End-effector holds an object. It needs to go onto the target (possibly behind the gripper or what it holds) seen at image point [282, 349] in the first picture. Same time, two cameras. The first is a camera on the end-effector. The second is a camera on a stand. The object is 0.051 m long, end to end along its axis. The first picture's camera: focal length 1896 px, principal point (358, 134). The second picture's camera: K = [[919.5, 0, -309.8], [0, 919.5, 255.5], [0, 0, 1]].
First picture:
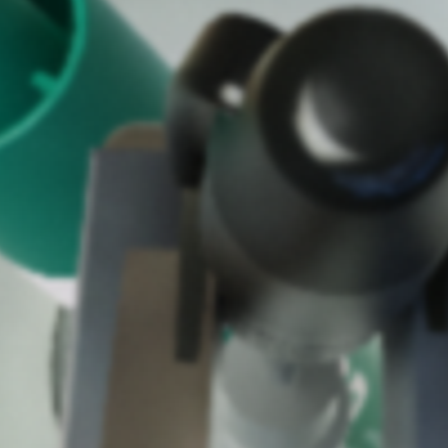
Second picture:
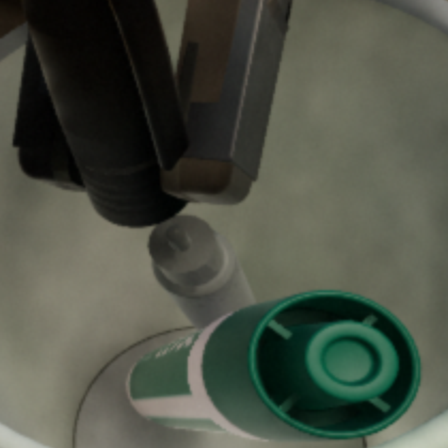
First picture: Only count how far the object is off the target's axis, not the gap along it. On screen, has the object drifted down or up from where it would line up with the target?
Up
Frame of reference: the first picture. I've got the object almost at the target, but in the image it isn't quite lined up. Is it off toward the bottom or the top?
top
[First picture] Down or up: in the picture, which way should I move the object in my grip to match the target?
down
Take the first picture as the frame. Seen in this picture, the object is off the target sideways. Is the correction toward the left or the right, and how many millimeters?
Toward the left, 1.5 mm
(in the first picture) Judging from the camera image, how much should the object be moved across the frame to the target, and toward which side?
1.5 mm toward the left
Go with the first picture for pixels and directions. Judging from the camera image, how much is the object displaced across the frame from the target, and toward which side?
1.5 mm toward the right
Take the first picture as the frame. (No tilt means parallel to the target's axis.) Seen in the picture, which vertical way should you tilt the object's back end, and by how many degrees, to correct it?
Down, 5°
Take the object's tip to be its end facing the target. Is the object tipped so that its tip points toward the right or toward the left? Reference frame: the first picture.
Its tip points toward the left.
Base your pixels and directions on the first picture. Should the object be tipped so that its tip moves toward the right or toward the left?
Its tip should move toward the right.
